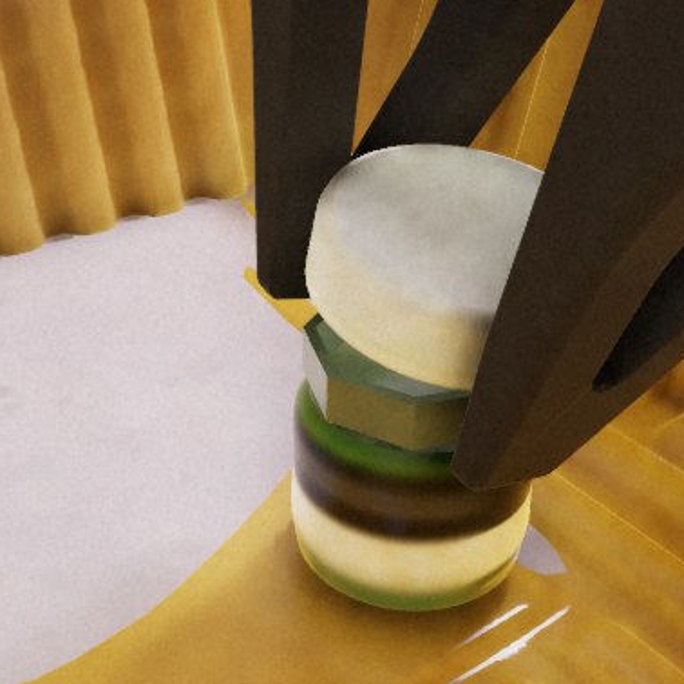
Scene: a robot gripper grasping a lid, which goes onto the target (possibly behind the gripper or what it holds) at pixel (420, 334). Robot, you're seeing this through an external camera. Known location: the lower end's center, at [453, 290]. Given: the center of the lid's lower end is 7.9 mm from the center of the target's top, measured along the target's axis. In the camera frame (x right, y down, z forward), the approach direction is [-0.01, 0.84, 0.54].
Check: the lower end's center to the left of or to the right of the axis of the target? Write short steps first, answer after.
Lower end at [453, 290], target at [420, 334]
Gap along the axis ≈ 7.9 mm
Pushed straight on, it lands at [449, 351]
Its miss has a component of 29.7 px to the right
Scale that way ≈ 8.81 px/mm
Offset = 29.7 / 8.81 = 3.4 mm
Answer: Right
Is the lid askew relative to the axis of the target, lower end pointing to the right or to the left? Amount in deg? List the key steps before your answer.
Lower end at [453, 290]
10 mm back along its center line: [475, 215]
If it were straight, that would be at [459, 208]
The difference has a component of 16.1 px to the right
At about 9.69 px/mm, that's 16.1 / 9.69 = 1.7 mm
Its back end leans asin(1.7 / 10) = 10° that way, so its lower end points to the left
Answer: 10 degrees left
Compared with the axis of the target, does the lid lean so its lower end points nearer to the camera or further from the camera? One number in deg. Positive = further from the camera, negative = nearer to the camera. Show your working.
Lower end at [453, 290]
10 mm back along its center line: [475, 215]
If it were straight, that would be at [459, 208]
The difference has a component of 4.6 px nearer to the camera
At about 4.36 px/mm, that's 4.6 / 4.36 = 1.1 mm
Its back end leans asin(1.1 / 10) = 6° that way, so its lower end points further from the camera
Answer: +6
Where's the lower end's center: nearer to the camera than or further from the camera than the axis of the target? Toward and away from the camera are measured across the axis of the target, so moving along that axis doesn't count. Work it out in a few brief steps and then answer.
Lower end at [453, 290], target at [420, 334]
Gap along the axis ≈ 7.9 mm
Pushed straight on, it lands at [449, 351]
Its miss has a component of 15.3 px nearer to the camera
Scale that way ≈ 4.81 px/mm
Offset = 15.3 / 4.81 = 3.2 mm
Answer: Nearer
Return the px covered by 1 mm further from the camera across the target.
4.7
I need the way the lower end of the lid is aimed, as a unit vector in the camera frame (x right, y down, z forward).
[-0.16, 0.76, 0.64]
